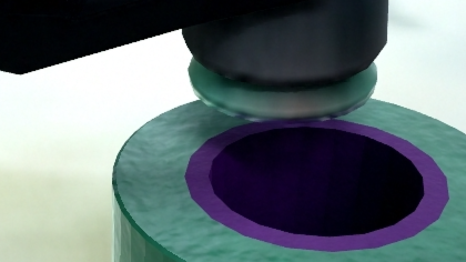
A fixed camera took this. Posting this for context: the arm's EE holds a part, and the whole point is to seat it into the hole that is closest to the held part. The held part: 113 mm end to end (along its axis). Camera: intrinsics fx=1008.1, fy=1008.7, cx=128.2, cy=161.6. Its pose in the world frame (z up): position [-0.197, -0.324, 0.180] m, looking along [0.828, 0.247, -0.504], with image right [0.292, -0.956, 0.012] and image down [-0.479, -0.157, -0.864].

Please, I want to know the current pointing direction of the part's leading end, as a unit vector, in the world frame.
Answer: [0.01, -0.02, -1.00]
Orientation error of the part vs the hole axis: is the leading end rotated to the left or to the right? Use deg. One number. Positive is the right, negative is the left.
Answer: +1
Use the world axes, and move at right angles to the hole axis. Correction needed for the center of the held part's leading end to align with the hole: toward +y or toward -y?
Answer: -y
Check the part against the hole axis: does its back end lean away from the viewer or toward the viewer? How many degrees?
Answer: 0°
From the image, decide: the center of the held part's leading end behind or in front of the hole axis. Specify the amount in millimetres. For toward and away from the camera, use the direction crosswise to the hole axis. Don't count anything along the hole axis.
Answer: behind, 23.2 mm
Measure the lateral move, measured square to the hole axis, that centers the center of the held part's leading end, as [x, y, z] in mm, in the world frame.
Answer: [-21.9, -13.6, 0.0]
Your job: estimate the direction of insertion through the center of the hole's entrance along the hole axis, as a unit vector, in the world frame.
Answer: [0.00, 0.00, -1.00]
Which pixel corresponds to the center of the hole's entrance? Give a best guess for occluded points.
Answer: (315, 176)
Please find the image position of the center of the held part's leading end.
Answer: (281, 81)
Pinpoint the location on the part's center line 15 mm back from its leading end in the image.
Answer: (285, 28)
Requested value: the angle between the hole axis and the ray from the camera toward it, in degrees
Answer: 60°
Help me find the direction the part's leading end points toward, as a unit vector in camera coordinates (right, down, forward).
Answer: [0.01, 0.86, 0.51]
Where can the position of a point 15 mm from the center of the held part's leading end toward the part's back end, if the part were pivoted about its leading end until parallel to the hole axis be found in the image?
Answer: (286, 28)
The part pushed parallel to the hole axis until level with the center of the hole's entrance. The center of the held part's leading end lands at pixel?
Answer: (276, 129)
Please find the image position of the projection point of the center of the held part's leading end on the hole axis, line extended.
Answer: (322, 125)
